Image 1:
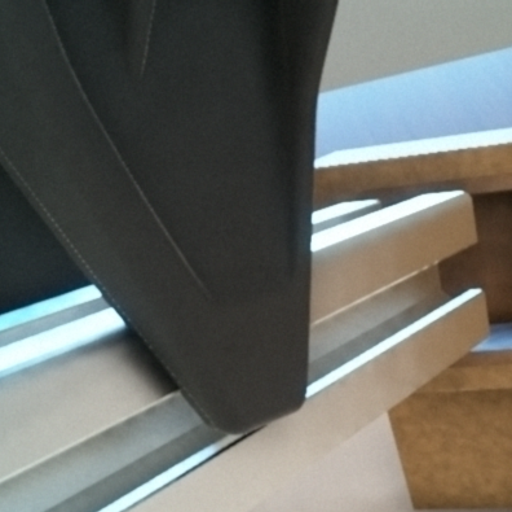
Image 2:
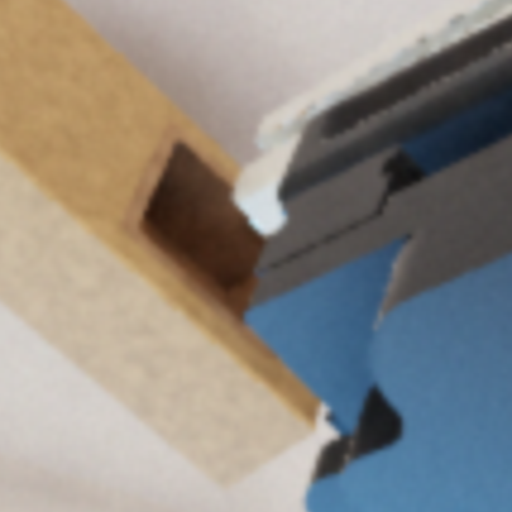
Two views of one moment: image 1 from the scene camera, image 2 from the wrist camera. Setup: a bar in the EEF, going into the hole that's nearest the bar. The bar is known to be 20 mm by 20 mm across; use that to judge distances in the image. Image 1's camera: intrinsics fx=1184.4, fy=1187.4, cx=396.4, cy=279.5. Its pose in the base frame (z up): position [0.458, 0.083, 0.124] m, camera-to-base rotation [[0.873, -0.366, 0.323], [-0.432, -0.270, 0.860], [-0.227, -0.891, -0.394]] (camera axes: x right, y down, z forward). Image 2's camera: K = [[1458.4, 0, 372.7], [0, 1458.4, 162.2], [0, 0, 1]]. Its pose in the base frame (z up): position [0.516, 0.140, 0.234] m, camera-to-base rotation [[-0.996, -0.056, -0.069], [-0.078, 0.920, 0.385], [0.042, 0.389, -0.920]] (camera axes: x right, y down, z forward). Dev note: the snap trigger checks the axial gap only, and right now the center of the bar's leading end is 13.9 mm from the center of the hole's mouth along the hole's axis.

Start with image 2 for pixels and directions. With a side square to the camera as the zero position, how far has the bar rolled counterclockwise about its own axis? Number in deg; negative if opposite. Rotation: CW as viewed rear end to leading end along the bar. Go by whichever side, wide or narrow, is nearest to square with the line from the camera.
23
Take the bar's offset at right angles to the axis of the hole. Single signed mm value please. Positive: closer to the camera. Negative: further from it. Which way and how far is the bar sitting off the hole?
3
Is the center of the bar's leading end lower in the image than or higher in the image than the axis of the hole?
Lower
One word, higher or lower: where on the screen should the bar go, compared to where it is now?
higher
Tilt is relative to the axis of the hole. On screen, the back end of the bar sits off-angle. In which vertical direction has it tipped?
Down
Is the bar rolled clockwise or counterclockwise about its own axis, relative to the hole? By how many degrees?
0°
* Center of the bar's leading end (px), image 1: [412, 271]
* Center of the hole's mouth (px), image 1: [458, 275]
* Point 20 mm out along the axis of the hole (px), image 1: [417, 313]
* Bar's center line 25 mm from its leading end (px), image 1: [326, 314]
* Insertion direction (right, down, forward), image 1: [0.32, -0.25, 0.91]
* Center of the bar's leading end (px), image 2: [297, 209]
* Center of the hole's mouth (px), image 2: [220, 237]
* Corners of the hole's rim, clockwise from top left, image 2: [178, 136], [293, 244], [265, 343], [136, 228]
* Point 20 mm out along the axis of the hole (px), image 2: [325, 157]
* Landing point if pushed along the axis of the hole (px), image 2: [224, 263]
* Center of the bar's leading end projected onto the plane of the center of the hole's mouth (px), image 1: [441, 247]
